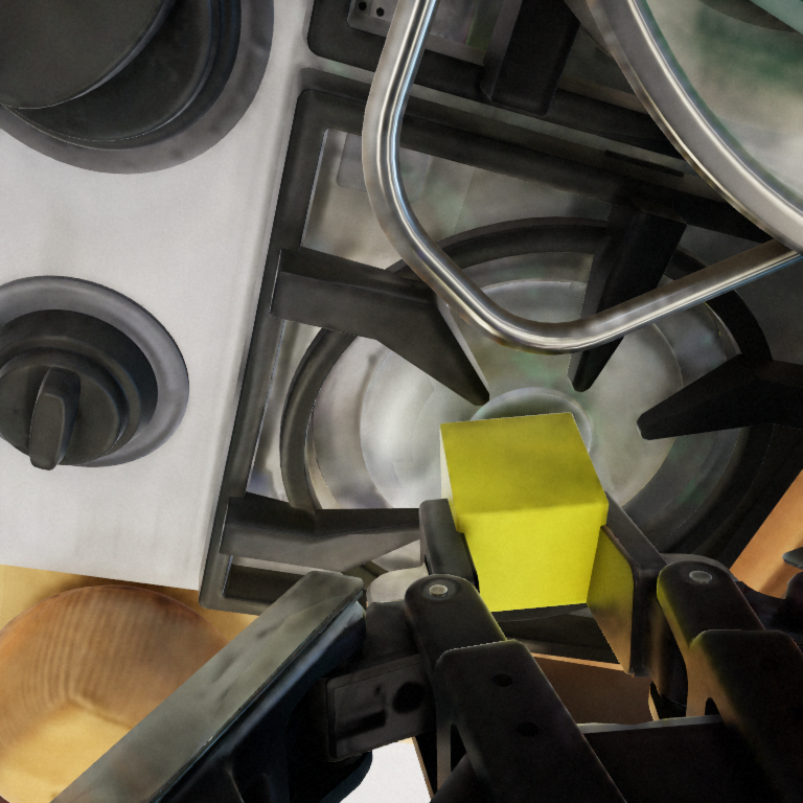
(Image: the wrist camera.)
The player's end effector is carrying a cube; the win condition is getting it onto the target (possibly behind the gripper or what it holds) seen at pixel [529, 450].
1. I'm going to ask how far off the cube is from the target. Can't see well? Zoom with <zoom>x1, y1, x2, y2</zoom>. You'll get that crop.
<zoom>310, 310, 630, 630</zoom>
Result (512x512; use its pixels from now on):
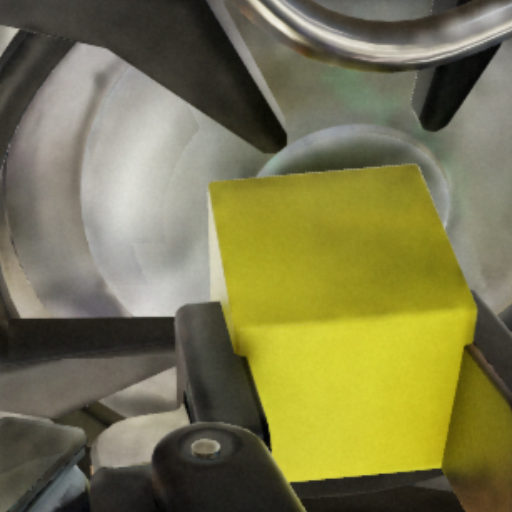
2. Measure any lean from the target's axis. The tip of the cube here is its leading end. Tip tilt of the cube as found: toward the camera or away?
As found, the tip is tilted 2° toward the camera.
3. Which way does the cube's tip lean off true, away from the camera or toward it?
Toward
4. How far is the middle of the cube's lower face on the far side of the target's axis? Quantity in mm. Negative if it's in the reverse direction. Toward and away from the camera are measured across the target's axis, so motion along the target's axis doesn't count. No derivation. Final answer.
-2
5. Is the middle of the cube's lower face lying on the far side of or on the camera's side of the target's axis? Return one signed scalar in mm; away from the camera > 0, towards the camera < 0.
-2
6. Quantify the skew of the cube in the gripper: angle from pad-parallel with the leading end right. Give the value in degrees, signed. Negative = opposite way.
0
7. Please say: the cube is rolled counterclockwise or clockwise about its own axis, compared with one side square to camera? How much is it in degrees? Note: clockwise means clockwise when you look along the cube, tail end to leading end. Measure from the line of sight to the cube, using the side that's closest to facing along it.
13° clockwise
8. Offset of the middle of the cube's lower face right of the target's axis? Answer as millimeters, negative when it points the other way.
-7
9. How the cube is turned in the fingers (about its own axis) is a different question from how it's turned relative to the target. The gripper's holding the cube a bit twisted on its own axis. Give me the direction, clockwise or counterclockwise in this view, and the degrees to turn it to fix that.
Clockwise, 3°
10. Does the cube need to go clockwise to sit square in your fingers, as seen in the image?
Yes
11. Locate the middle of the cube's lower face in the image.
(310, 250)
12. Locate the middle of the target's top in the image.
(350, 224)
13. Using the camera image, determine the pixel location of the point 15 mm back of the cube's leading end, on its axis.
(330, 324)
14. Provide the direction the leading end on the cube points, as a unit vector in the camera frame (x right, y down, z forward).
[-0.07, -0.59, 0.80]
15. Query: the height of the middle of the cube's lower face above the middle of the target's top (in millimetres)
5
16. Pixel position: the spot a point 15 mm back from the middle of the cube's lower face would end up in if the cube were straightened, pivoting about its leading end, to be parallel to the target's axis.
(330, 321)
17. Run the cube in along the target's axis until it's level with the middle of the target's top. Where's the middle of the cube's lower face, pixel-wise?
(303, 227)
